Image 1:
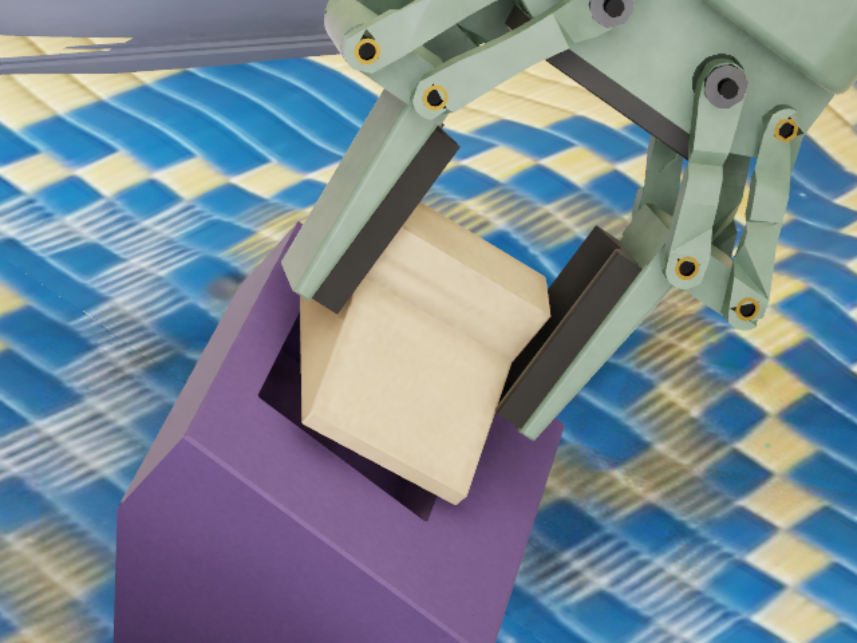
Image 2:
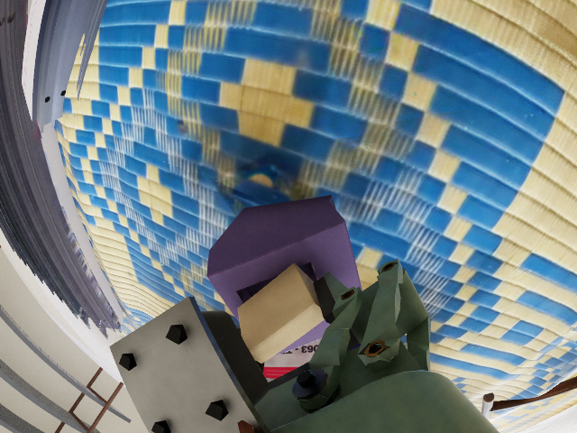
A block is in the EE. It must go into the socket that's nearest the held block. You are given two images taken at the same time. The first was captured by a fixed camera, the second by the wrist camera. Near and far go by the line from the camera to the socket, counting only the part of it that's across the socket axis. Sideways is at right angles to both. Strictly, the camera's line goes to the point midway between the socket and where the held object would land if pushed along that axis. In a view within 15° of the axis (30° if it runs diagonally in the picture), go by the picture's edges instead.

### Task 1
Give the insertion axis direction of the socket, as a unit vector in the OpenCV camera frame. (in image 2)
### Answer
[-0.20, -0.42, 0.89]

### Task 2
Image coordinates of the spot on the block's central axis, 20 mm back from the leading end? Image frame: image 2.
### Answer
x=296, y=326

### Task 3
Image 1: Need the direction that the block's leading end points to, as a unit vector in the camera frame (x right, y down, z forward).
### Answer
[-0.64, 0.58, 0.50]

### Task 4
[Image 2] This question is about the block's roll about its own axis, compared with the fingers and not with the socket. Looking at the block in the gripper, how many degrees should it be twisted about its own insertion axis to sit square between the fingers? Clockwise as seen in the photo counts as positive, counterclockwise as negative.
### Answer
7°

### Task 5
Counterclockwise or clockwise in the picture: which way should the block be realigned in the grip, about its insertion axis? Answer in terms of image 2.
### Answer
clockwise

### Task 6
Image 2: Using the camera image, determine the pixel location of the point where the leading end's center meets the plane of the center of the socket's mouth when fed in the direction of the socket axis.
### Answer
x=287, y=303

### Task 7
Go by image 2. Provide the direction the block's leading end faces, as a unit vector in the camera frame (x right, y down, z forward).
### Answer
[-0.24, -0.36, 0.90]

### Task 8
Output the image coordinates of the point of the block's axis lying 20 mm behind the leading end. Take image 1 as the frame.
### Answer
x=429, y=346

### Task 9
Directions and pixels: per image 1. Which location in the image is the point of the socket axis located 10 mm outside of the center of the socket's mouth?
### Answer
x=392, y=375

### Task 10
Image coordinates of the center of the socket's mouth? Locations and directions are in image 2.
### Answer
x=286, y=303

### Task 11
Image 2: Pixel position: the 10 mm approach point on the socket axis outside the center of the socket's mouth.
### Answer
x=289, y=313

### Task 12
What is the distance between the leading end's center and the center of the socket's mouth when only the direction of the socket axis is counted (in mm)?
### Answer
2.8 mm

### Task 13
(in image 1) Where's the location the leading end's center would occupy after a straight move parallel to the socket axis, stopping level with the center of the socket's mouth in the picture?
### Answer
x=370, y=400

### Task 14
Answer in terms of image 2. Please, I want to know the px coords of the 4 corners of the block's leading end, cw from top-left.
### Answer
x=237, y=308, x=294, y=262, x=335, y=301, x=283, y=340

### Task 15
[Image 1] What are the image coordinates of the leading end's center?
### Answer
x=376, y=393

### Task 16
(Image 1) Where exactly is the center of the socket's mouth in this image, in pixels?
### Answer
x=369, y=399

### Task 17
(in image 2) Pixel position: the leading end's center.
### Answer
x=288, y=306

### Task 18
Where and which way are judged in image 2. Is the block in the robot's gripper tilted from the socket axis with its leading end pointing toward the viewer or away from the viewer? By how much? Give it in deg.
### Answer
Away, 3°

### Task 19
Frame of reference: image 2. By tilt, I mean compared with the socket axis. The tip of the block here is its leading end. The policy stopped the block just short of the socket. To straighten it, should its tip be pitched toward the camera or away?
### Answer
Its tip should be pitched toward the camera.

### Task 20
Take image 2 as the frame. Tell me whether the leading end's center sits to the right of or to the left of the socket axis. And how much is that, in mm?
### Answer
Right, 0.4 mm

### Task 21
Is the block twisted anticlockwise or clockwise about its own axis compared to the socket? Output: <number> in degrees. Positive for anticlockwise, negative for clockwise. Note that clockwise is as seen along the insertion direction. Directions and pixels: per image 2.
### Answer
19

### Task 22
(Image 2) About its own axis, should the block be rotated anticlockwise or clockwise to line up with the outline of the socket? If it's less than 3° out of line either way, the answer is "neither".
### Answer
Clockwise

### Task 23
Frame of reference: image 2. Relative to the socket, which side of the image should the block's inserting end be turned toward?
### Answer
Right

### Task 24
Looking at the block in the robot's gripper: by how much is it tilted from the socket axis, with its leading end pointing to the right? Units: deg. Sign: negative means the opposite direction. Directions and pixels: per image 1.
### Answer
-3

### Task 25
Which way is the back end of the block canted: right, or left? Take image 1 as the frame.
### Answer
It's canted right.
